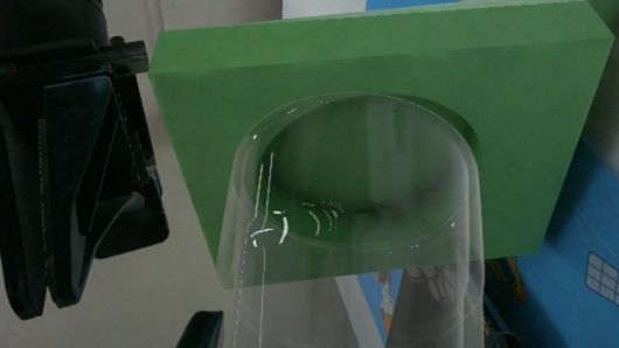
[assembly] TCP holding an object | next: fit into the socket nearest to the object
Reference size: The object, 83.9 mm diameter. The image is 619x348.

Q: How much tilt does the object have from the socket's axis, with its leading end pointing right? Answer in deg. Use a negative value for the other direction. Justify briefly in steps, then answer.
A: Leading end at [355, 182]
50 mm back along its center line: [348, 320]
If it were straight, that would be at [374, 321]
The difference has a component of 25.1 px left
At about 3.58 px/mm, that's 25.1 / 3.58 = 7.0 mm
Its back end leans asin(7.0 / 50) = 8° that way, so its leading end points right
Final answer: 8

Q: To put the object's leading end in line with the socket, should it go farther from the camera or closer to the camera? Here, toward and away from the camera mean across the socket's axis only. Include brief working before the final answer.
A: Leading end at [355, 182], socket at [371, 178]
Gap along the axis ≈ 10.7 mm
Pushed straight in, it lands at [352, 159]
Its miss has a component of 21.5 px closer to the camera
Scale that way ≈ 1.77 px/mm
Offset = 21.5 / 1.77 = 12.1 mm
Final answer: Farther

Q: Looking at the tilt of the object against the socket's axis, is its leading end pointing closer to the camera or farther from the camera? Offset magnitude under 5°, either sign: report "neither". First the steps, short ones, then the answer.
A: Leading end at [355, 182]
50 mm back along its center line: [348, 320]
If it were straight, that would be at [374, 321]
The difference has a component of 3.3 px closer to the camera
At about 1.69 px/mm, that's 3.3 / 1.69 = 2.0 mm
Its back end leans asin(2.0 / 50) = 2° that way, so its leading end points farther from the camera
Final answer: neither

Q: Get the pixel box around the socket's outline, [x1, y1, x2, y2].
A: [256, 94, 481, 243]

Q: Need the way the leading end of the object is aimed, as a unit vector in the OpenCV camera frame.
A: [0.01, -0.65, 0.76]
